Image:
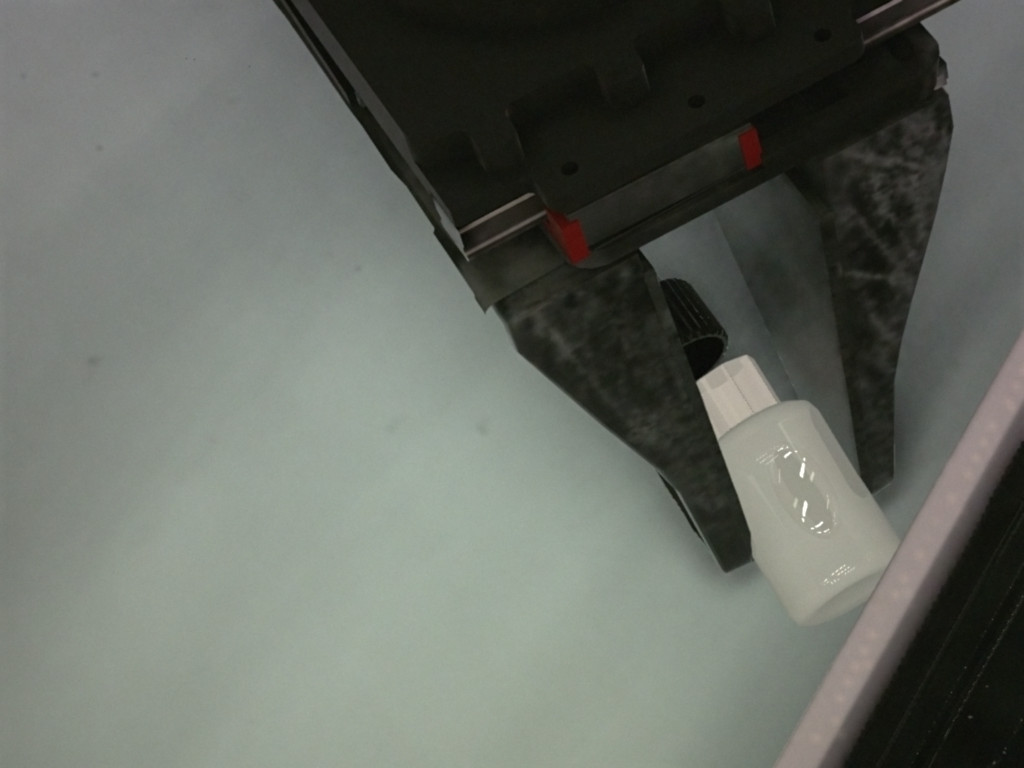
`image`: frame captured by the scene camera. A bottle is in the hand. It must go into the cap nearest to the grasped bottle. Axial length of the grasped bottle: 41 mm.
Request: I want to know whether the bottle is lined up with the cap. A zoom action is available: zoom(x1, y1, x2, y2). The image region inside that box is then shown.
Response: zoom(520, 110, 930, 520)
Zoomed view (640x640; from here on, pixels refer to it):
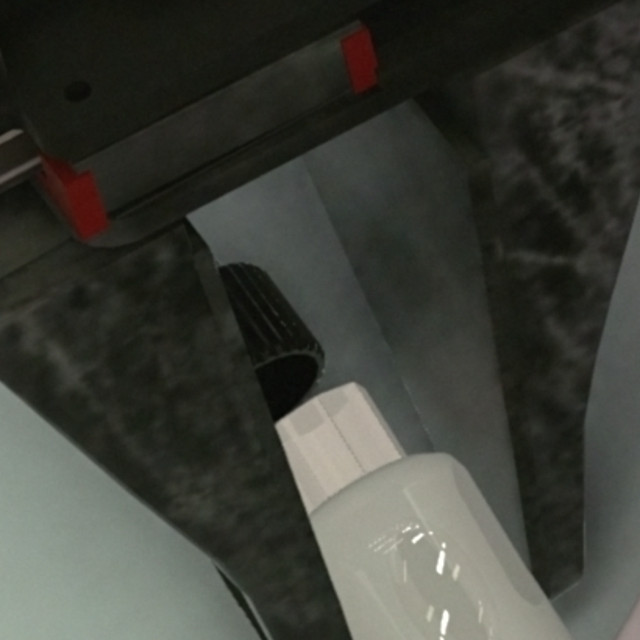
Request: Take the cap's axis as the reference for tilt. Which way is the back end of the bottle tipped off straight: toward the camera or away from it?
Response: The back end is tipped away from the camera.
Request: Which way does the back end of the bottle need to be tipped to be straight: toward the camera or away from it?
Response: The back end needs to be tipped toward the camera.
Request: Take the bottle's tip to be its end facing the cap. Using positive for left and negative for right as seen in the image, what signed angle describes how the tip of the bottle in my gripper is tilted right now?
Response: -3°
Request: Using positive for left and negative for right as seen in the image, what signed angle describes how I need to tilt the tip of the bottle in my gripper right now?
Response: 3°
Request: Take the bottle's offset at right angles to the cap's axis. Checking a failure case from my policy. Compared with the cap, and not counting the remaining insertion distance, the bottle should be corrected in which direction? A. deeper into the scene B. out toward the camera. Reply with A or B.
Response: A
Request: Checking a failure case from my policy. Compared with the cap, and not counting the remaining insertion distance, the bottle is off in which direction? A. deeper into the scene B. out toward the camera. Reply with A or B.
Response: B
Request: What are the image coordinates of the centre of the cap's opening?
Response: [261, 397]
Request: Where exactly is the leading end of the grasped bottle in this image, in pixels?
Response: [312, 416]
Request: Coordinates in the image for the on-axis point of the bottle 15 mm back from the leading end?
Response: [388, 539]
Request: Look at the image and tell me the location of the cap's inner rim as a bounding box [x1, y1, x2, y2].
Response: [204, 354, 317, 441]
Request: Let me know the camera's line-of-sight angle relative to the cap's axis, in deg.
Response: 66
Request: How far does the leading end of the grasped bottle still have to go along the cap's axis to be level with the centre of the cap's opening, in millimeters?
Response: 8.4 mm
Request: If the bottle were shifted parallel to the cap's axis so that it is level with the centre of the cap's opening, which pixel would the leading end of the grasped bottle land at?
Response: [268, 353]
